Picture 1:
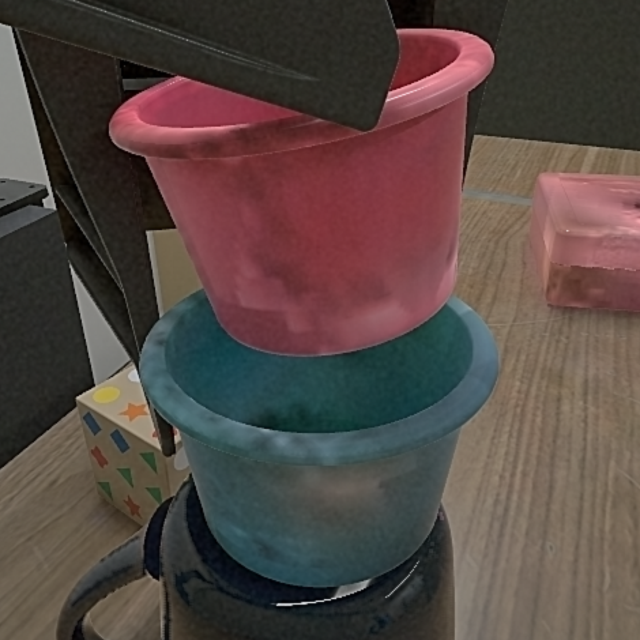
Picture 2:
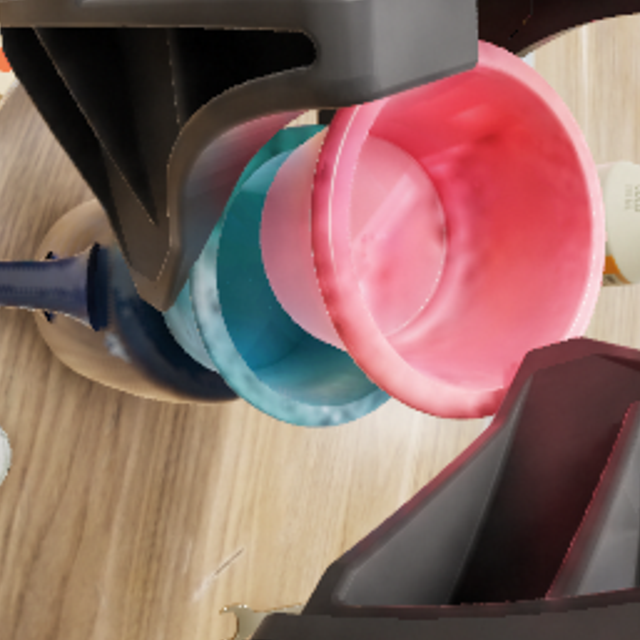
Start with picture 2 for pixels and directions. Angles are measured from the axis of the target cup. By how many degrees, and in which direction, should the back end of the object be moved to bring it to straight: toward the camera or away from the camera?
9°, away from the camera

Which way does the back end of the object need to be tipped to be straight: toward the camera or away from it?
The back end needs to be tipped away from the camera.

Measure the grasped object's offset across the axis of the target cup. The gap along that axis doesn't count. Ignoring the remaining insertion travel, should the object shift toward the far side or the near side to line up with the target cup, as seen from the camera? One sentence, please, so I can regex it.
It should shift toward the near side.

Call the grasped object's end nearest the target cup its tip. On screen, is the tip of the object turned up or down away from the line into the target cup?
up

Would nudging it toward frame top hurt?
Yes
